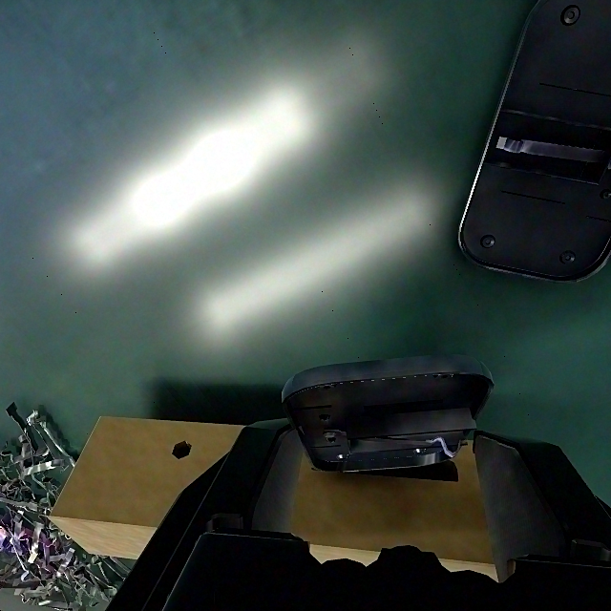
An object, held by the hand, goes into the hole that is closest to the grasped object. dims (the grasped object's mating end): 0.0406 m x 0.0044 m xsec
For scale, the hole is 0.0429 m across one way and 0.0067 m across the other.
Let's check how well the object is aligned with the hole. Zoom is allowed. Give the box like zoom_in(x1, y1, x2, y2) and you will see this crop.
zoom_in(210, 140, 580, 510)
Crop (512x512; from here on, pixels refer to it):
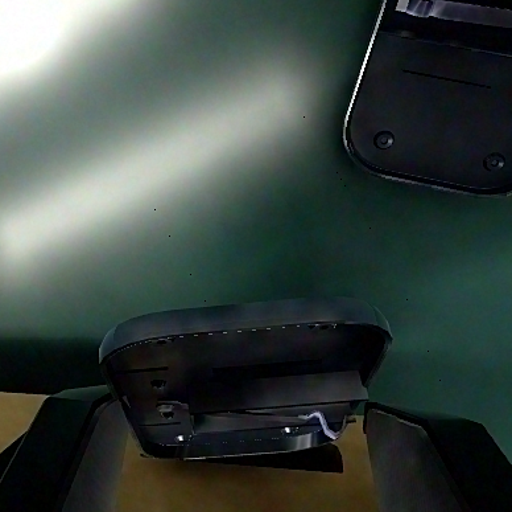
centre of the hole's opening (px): (239, 450)
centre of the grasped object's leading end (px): (237, 446)
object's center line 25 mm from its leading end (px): (238, 413)
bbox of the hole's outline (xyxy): [140, 429, 342, 472]
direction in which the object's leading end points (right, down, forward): [0.13, 0.52, 0.84]
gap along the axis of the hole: 1 mm
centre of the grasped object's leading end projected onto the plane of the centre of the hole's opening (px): (237, 449)
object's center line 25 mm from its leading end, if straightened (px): (237, 381)
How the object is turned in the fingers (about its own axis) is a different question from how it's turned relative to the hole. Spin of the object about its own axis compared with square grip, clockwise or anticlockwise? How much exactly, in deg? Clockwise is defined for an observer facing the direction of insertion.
8° anticlockwise
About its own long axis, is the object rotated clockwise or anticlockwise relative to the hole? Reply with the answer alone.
anticlockwise
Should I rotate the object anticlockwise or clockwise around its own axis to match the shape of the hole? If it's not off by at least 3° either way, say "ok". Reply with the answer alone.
clockwise
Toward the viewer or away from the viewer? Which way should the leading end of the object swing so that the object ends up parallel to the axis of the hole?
toward
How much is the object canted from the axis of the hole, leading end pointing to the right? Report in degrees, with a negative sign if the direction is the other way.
-1
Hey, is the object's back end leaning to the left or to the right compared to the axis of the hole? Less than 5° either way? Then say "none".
none
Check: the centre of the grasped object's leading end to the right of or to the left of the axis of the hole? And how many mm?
0 mm
